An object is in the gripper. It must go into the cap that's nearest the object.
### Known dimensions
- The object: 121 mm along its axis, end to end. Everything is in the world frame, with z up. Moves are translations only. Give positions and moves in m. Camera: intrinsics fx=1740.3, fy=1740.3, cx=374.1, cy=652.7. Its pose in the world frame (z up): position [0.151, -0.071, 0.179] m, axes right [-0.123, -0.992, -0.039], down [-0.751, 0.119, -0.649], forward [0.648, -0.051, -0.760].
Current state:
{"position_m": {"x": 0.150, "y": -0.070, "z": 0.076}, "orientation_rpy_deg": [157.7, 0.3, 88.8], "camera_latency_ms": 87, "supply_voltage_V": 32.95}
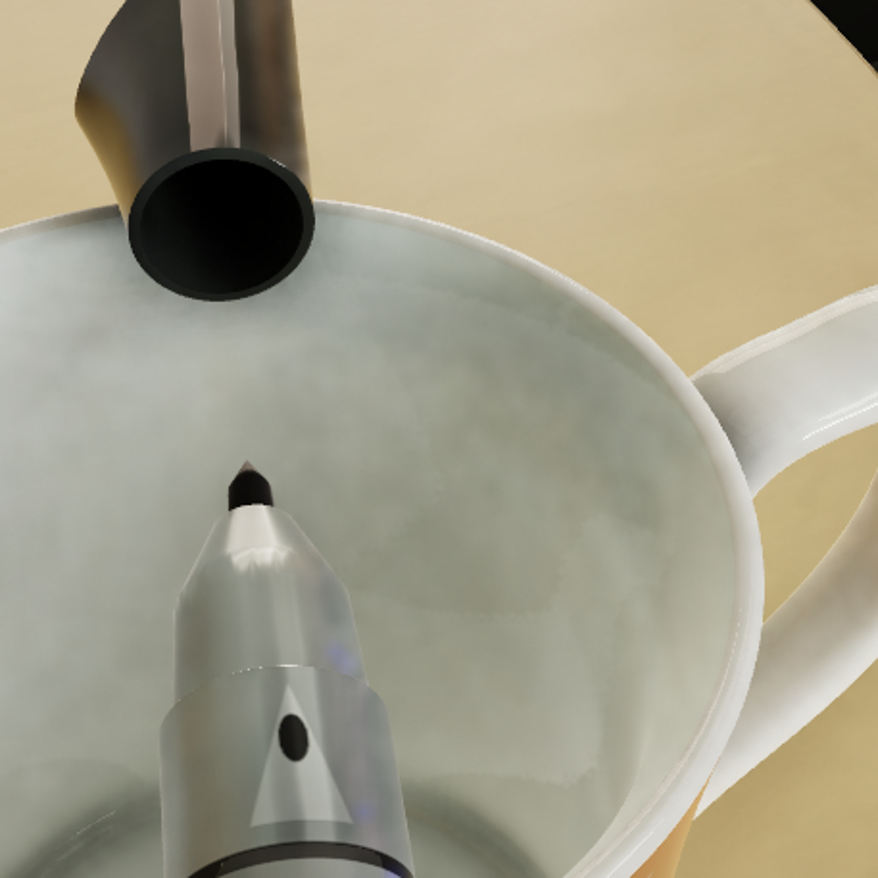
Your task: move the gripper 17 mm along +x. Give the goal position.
{"x": 0.167, "y": -0.070, "z": 0.076}
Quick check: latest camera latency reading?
87 ms
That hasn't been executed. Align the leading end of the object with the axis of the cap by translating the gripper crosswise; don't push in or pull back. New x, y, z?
{"x": 0.150, "y": -0.070, "z": 0.073}
